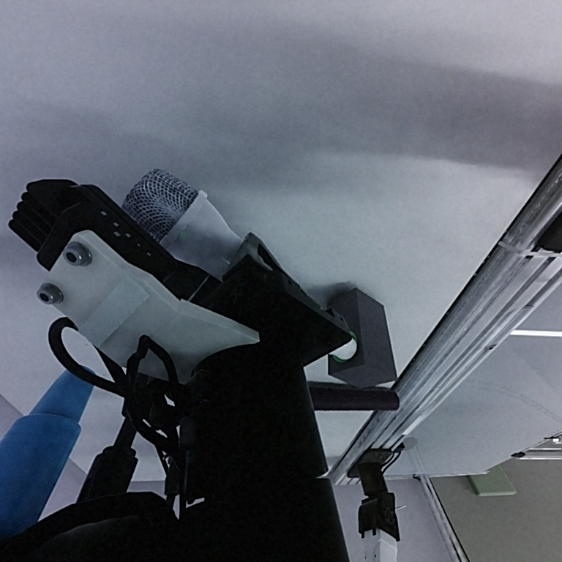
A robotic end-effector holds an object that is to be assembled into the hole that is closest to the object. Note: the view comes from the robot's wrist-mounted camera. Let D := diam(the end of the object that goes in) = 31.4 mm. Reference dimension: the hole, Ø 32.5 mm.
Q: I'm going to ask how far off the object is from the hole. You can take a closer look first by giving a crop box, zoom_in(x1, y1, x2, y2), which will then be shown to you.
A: zoom_in(290, 300, 390, 400)
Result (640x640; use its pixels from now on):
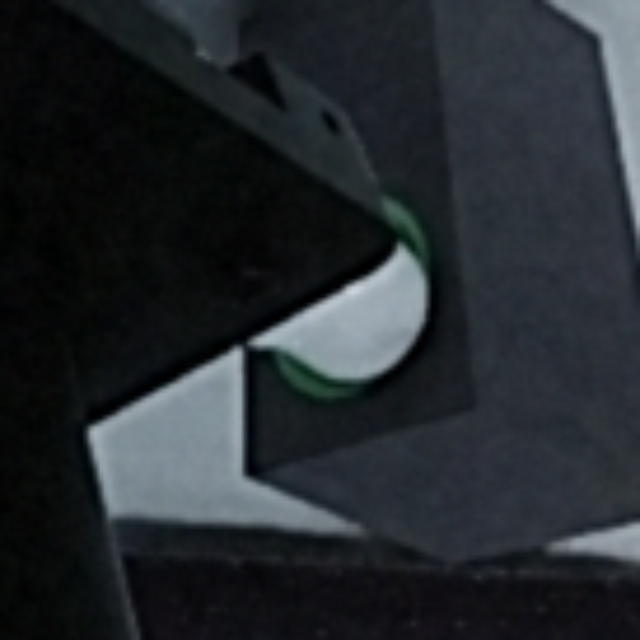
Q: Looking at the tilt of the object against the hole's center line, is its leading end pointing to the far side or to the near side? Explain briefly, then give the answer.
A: Leading end at (362, 310)
10 mm back along its center line: (329, 284)
If it were straight, that would be at (320, 289)
The difference has a component of 4.8 px to the near side
At about 4.29 px/mm, that's 4.8 / 4.29 = 1.1 mm
Its tail end leans asin(1.1 / 10) = 6° that way, so its leading end points to the far side
Answer: far side
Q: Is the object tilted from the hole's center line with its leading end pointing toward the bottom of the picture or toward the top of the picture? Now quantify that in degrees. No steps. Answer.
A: 7 degrees down
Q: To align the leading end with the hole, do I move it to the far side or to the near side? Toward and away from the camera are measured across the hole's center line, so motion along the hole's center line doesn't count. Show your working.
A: Leading end at (362, 310), hole at (345, 293)
Gap along the axis ≈ 3.6 mm
Pushed straight in, it lands at (377, 317)
Its miss has a component of 39.2 px to the near side
Scale that way ≈ 4.27 px/mm
Offset = 39.2 / 4.27 = 9.2 mm
Answer: far side
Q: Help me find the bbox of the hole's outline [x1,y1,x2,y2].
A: [276, 205, 419, 386]
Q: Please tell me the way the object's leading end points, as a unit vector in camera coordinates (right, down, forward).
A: [0.68, 0.55, 0.48]
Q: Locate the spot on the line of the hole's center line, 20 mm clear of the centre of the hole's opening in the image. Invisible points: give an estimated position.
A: (263, 252)
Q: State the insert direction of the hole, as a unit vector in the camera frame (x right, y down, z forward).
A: [0.80, 0.45, 0.40]
